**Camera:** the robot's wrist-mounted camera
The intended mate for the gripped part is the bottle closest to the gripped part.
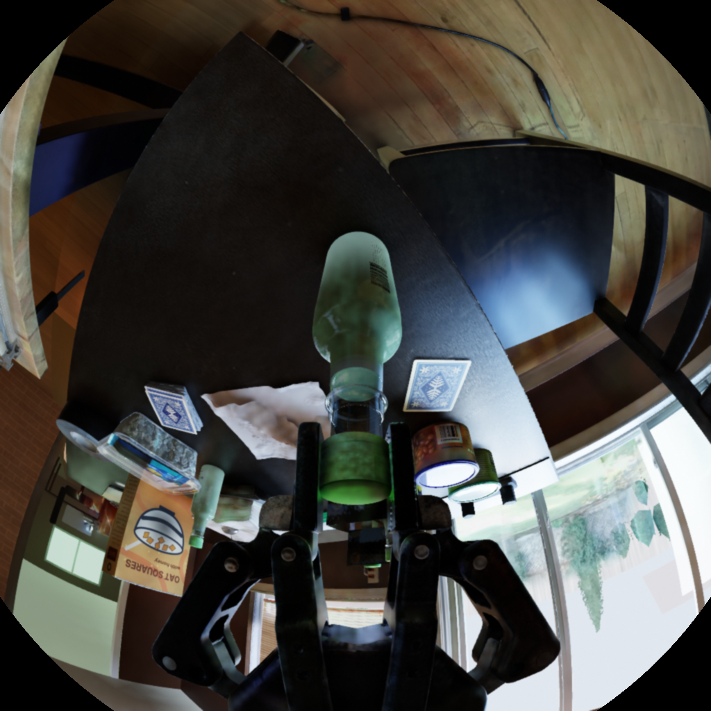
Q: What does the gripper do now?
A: It's lined up and straight, so guide it straight on.
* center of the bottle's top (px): [355, 444]
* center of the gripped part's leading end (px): [355, 449]
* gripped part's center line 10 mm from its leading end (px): [355, 473]
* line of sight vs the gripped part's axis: 61°
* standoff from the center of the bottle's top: 2.2 mm
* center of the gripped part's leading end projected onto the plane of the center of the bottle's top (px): [355, 444]
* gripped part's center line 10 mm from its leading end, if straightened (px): [354, 473]
